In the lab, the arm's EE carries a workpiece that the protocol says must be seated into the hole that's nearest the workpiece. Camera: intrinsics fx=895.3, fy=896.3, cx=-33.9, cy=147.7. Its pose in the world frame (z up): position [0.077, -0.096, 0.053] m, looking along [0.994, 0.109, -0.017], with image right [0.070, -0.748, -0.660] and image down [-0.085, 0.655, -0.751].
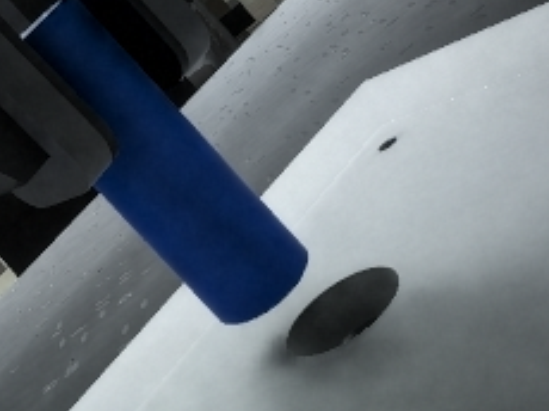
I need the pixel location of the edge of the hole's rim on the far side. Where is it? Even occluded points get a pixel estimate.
(322,291)
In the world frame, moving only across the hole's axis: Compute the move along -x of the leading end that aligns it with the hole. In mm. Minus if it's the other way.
6.2
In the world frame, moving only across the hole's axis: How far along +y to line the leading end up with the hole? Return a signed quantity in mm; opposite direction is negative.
-5.4
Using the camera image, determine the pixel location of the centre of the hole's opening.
(340,309)
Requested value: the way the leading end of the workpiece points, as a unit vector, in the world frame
[0.07, -0.03, -1.00]
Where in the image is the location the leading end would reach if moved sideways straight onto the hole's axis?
(307,271)
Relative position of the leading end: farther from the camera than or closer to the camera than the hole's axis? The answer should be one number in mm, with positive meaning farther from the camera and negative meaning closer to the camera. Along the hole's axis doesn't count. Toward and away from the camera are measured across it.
5.8
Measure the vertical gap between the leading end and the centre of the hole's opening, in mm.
6.8
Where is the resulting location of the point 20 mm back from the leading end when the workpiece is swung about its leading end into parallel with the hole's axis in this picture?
(170,179)
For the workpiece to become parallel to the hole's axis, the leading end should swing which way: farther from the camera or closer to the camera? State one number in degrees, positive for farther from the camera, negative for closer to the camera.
-4.2
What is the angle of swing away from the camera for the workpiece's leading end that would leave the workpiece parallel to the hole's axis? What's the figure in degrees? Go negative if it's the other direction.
-4.2
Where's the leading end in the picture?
(263,286)
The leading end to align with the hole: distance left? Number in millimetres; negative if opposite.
-5.7
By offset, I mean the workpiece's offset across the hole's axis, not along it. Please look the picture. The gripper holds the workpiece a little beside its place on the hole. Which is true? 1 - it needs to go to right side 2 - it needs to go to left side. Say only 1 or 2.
1
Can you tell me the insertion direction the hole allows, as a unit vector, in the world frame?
[0.00, 0.00, -1.00]
